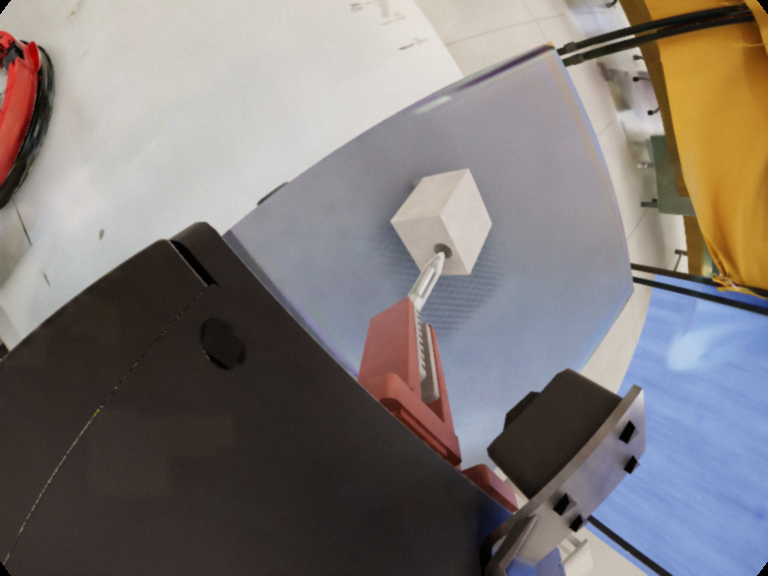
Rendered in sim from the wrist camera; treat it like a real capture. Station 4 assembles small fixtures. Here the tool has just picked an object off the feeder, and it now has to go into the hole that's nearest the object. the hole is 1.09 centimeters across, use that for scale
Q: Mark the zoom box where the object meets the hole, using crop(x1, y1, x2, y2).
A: crop(390, 200, 490, 300)
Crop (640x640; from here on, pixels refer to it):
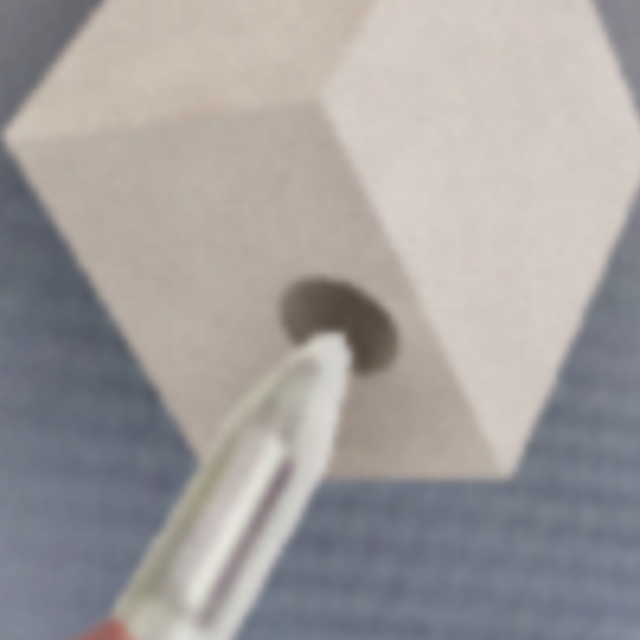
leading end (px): (337, 336)
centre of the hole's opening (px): (338, 327)
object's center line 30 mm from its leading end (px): (191, 593)
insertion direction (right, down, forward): [0.48, -0.73, 0.48]
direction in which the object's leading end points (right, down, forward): [0.46, -0.67, 0.58]
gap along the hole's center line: 5.6 mm
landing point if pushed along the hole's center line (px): (363, 290)

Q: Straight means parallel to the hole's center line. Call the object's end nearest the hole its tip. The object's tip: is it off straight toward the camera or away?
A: Away, by 6°.

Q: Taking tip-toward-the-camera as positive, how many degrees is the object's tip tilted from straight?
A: -6 degrees

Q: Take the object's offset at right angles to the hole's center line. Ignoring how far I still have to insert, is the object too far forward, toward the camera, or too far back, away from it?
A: It's too far forward.

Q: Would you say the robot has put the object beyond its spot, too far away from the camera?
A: No

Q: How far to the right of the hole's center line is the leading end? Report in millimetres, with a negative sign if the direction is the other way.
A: 0.3
